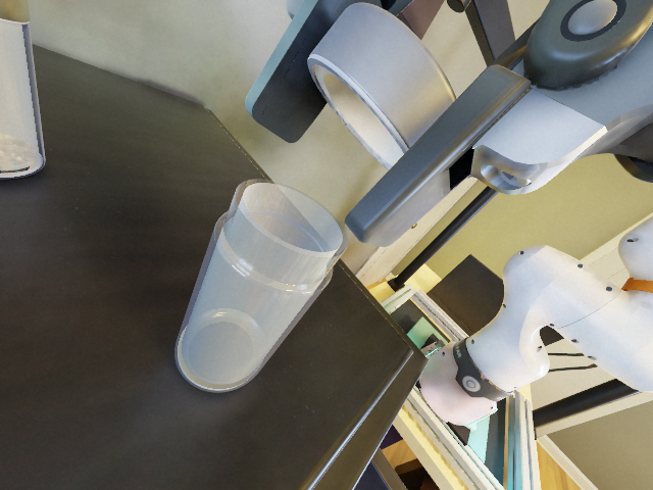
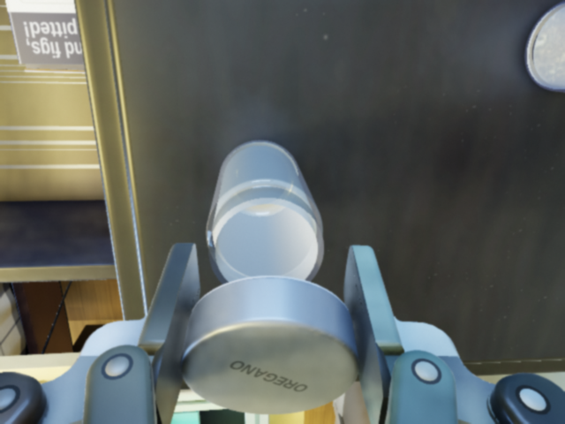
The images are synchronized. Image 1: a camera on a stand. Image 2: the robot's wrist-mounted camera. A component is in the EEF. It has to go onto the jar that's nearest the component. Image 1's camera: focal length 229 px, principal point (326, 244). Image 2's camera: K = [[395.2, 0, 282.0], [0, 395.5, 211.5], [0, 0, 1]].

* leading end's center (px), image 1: (363, 130)
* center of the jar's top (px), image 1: (282, 241)
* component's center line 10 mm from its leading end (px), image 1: (390, 102)
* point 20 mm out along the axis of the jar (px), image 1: (308, 194)
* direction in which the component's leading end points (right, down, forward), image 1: [-0.70, 0.67, 0.25]
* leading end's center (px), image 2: (270, 328)
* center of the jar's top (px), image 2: (265, 237)
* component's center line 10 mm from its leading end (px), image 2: (270, 362)
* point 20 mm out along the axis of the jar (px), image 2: (267, 263)
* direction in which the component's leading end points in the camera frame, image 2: [-0.01, -0.63, 0.77]
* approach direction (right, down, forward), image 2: [-0.08, -0.36, 0.93]
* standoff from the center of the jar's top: 43 mm
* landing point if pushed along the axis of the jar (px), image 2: (265, 256)
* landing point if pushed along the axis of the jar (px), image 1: (298, 239)
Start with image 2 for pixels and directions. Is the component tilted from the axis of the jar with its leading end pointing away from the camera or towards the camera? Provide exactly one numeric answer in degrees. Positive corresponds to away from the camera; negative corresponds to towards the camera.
-18
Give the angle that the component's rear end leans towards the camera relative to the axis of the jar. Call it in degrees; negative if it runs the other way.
-18
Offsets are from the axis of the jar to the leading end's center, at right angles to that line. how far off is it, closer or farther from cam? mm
farther, 8 mm
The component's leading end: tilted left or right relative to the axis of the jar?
right
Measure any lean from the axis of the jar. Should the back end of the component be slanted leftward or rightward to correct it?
It should be slanted rightward.
